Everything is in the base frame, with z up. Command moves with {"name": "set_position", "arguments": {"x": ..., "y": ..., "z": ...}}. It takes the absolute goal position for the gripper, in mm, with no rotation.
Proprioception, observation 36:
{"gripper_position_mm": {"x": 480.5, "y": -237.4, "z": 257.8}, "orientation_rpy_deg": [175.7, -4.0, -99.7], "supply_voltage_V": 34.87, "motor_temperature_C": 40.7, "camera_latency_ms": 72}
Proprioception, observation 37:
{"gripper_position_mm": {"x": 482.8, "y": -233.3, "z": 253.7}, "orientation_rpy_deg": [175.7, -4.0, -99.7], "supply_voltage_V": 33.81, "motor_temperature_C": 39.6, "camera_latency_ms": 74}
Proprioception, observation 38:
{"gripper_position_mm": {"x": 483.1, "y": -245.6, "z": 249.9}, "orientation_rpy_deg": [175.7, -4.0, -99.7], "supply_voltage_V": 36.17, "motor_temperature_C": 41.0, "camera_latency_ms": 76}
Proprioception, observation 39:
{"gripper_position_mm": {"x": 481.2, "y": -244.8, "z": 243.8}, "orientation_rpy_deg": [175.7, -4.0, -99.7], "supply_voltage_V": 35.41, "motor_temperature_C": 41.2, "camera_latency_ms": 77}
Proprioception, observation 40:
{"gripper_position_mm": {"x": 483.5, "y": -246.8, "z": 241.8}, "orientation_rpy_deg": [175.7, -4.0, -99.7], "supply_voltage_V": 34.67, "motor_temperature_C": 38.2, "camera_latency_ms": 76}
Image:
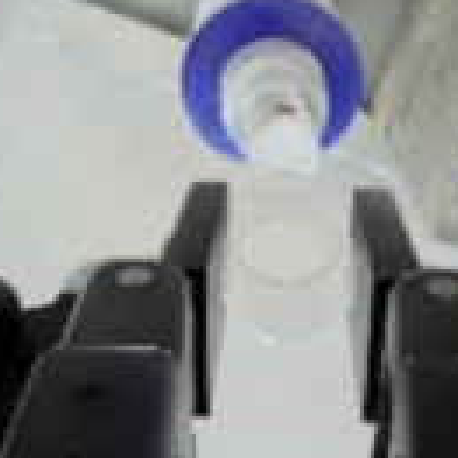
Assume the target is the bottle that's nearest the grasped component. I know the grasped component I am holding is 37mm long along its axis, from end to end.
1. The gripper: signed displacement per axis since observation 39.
{"x": 2.3, "y": -2.0, "z": -2.0}
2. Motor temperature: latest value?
38.2 C
